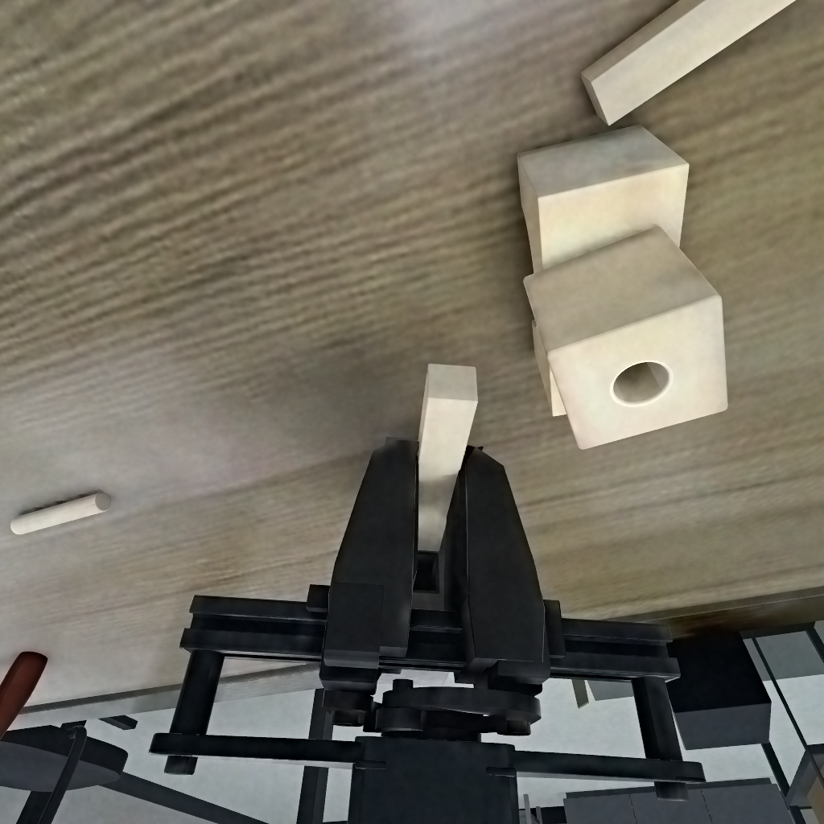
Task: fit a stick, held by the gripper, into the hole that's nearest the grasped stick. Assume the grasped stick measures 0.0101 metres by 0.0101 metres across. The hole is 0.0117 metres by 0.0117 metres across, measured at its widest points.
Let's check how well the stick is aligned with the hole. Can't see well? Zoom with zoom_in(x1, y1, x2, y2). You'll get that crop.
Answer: zoom_in(340, 440, 520, 620)
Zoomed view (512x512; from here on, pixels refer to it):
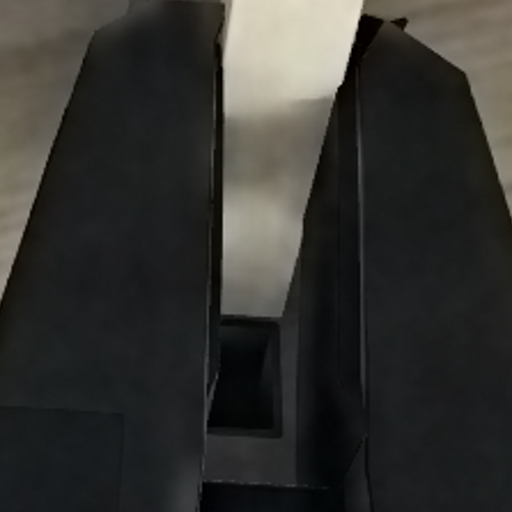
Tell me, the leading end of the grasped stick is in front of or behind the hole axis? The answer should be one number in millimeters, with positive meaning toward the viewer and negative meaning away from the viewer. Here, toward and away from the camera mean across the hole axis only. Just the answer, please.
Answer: -9.7
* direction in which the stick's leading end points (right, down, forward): [-0.07, 0.64, 0.77]
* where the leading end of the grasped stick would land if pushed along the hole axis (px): [230, 296]
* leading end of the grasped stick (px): [235, 271]
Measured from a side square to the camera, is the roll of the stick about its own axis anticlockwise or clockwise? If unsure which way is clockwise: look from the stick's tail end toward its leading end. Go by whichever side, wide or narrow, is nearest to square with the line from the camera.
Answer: anticlockwise
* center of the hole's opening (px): [217, 374]
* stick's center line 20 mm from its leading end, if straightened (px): [258, 154]
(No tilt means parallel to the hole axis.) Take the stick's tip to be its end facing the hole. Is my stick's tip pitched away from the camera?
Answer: Yes.
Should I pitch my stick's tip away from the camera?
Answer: No.
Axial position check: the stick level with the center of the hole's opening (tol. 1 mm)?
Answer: no
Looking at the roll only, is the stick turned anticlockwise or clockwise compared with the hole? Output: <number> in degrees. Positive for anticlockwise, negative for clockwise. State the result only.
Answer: -1
